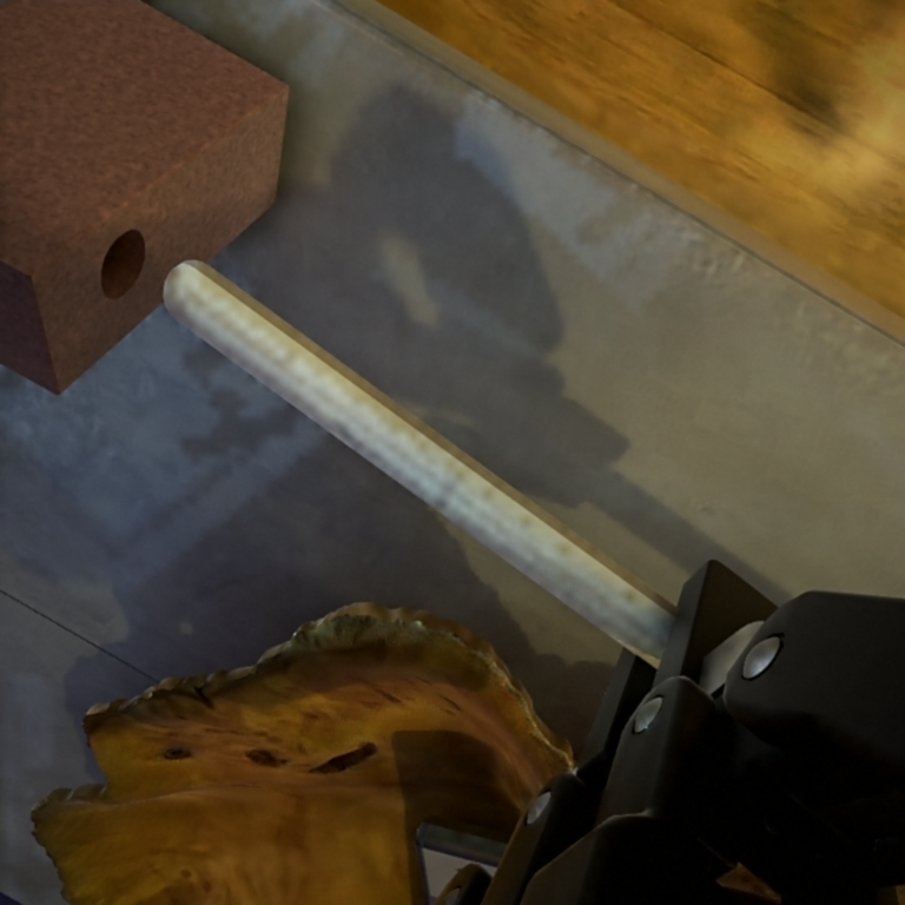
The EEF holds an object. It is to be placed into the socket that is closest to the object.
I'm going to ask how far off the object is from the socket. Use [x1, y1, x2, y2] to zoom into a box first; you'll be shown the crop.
[0, 70, 410, 480]
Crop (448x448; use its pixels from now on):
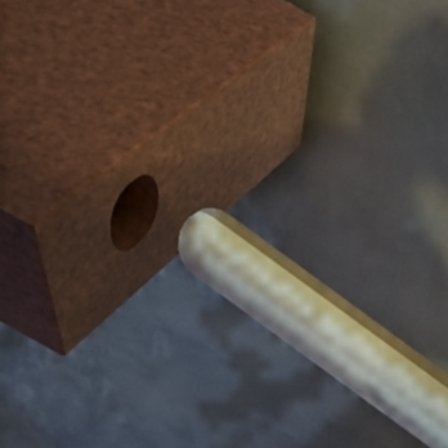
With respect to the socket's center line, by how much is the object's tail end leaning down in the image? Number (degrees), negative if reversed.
6
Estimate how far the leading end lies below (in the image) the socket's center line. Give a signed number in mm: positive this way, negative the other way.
-2.0
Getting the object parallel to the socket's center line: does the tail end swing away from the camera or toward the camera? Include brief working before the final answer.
Leading end at [189, 229]
30 mm back along its center line: [355, 346]
If it were straight, that would be at [366, 330]
The difference has a component of 1.1 px toward the camera
At about 1.32 px/mm, that's 1.1 / 1.32 = 0.8 mm
Its tail end leans asin(0.8 / 30) = 2° that way, so its leading end points away from the camera
So: Away
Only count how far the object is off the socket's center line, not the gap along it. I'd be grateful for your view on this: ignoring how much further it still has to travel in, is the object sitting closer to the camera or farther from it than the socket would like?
closer
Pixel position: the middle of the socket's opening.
[135, 213]
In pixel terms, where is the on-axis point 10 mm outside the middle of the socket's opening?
[191, 246]
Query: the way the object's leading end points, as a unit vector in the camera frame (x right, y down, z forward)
[-0.82, -0.58, 0.02]
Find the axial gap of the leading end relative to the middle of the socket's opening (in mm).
11.1 mm
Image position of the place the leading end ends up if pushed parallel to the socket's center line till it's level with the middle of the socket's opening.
[123, 191]
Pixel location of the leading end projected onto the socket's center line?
[197, 249]
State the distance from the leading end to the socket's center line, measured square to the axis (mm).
6.1 mm
